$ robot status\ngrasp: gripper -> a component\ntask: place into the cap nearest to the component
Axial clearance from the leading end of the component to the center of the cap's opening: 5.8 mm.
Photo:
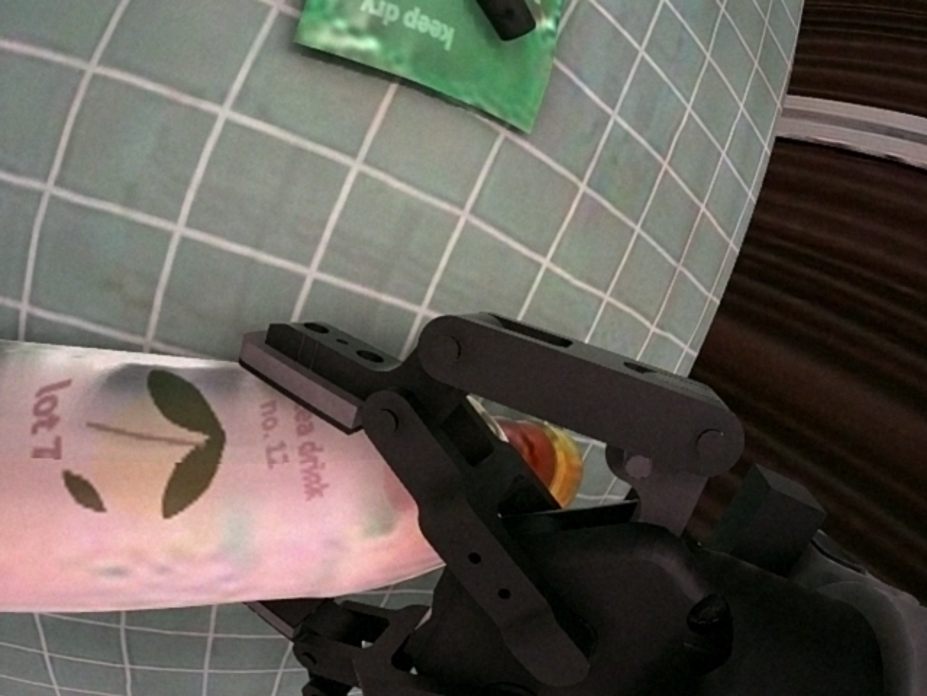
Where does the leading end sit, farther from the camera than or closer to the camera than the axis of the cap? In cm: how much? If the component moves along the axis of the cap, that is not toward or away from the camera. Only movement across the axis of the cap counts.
closer, 0.29 cm
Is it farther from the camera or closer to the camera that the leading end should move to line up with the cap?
farther
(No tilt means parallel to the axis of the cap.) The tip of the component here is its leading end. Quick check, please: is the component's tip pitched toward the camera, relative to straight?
No
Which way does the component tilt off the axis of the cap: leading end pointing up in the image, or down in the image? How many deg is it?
up, 12.3°
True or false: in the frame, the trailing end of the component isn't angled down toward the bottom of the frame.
False
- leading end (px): [521, 461]
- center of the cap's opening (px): [524, 468]
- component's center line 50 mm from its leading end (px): [429, 472]
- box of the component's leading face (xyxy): [490, 420, 556, 502]
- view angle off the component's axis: 38.9°
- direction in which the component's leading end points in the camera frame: [0.71, 0.10, 0.69]
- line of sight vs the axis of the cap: 41.4°
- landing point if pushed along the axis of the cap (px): [530, 463]
